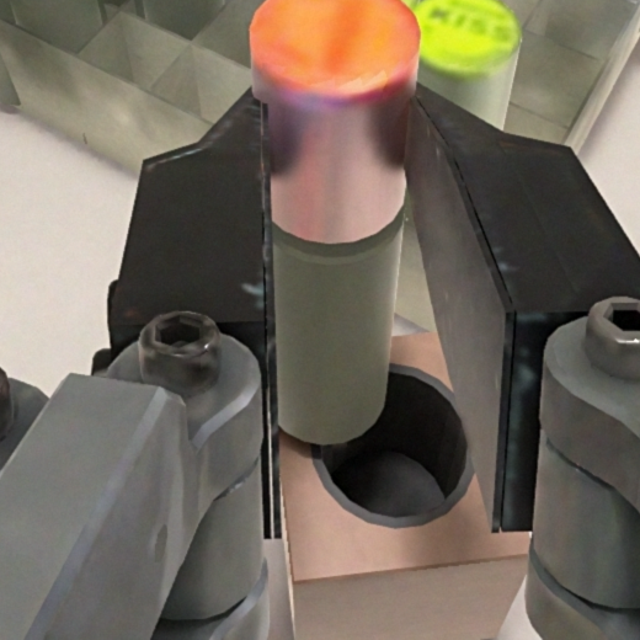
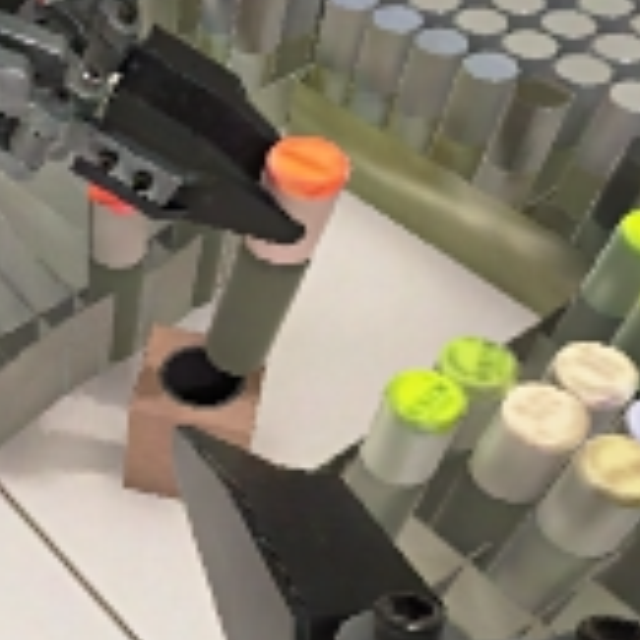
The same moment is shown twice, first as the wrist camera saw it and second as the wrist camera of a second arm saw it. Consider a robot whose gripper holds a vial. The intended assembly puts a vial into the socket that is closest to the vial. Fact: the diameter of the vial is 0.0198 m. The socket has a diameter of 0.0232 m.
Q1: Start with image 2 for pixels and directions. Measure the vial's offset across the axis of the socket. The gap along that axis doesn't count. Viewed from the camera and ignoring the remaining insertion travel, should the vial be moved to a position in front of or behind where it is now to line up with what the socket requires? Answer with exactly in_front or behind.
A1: in_front

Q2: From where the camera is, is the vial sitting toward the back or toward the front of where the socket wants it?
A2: back

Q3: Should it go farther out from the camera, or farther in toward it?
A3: Farther in toward the camera, 10 mm.

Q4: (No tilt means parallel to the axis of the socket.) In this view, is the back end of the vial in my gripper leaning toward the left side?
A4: No

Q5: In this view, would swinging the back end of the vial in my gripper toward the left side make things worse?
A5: No

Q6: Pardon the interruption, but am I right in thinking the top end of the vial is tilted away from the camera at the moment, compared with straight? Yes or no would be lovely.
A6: No

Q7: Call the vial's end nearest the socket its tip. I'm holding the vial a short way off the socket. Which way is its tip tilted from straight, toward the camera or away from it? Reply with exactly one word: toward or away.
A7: away

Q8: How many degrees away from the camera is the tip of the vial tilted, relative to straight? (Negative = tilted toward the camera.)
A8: 2°

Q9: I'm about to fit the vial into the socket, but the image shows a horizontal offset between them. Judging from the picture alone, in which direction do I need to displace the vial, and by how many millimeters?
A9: Left, 8 mm.
